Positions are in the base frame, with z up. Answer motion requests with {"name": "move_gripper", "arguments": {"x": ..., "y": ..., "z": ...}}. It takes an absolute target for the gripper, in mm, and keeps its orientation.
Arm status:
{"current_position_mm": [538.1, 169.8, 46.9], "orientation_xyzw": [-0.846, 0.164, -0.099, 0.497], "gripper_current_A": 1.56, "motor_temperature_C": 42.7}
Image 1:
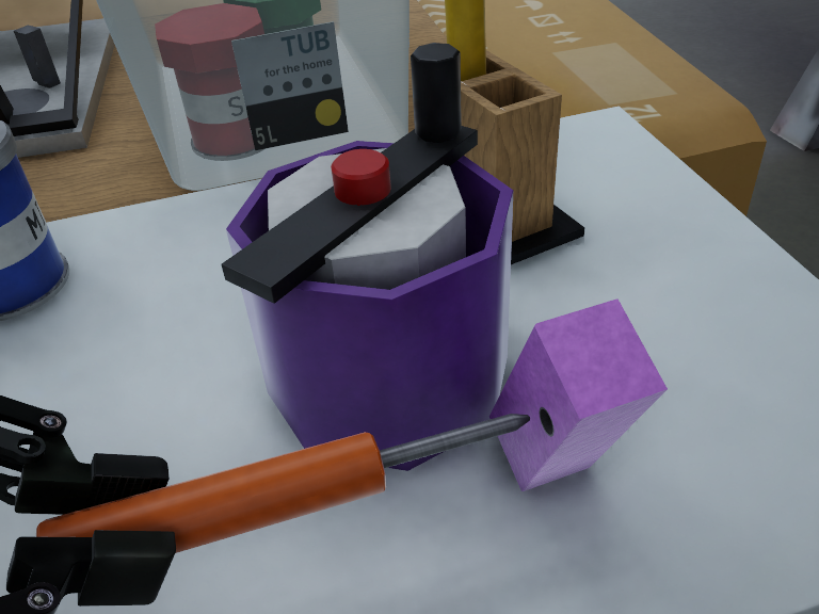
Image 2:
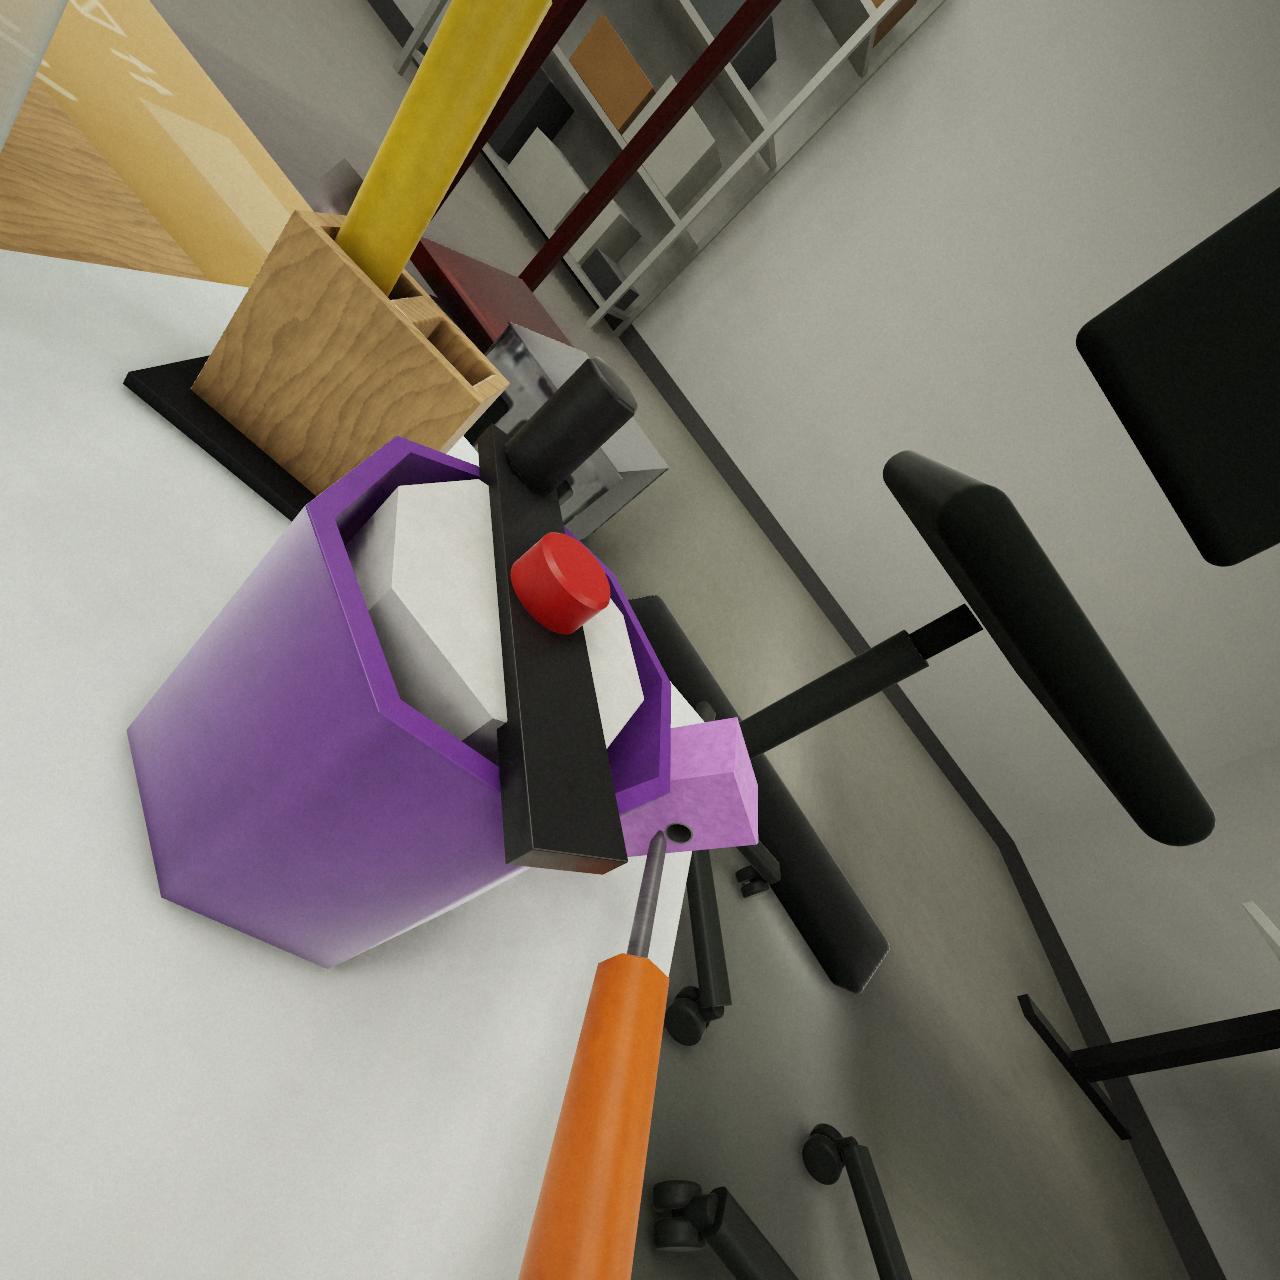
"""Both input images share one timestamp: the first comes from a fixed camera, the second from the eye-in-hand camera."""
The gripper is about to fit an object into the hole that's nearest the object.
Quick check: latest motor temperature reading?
42.7 C
